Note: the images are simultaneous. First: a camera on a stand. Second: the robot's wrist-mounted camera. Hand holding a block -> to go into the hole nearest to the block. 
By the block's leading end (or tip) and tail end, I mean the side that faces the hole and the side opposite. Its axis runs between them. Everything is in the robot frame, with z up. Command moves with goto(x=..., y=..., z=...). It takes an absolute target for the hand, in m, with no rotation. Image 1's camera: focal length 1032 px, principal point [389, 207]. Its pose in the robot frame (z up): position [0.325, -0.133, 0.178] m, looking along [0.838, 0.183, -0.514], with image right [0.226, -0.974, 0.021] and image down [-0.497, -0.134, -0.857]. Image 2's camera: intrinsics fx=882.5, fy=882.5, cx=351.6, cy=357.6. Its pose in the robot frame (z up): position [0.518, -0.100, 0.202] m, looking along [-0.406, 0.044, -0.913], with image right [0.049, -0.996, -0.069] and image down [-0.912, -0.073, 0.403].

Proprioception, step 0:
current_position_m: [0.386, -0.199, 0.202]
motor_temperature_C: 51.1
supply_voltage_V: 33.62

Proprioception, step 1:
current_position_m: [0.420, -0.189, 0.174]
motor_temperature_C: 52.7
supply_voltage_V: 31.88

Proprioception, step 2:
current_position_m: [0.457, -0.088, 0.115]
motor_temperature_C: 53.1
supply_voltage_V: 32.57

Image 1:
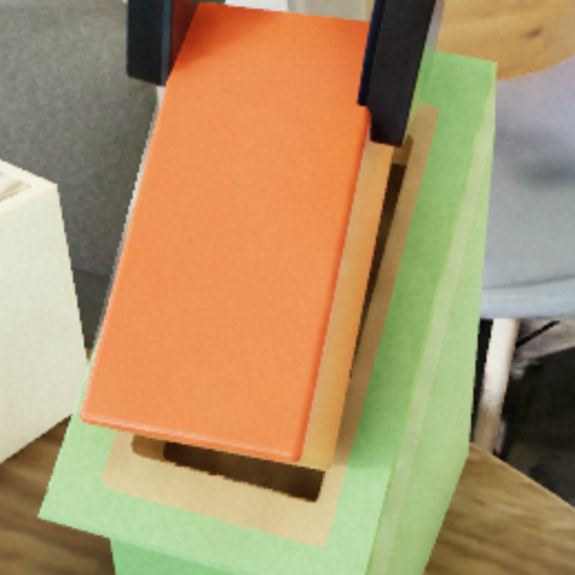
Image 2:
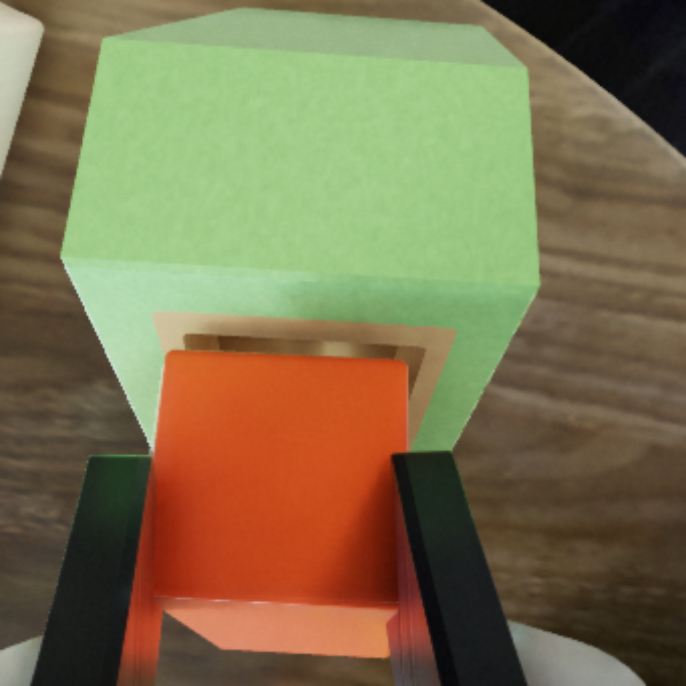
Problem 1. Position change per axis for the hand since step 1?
[0.037, 0.101, -0.059]

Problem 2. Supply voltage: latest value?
32.57 V

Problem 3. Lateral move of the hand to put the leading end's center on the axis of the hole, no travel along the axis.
goto(x=0.454, y=-0.088, z=0.113)

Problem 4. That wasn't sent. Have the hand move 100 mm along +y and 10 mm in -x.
goto(x=0.447, y=0.012, z=0.115)
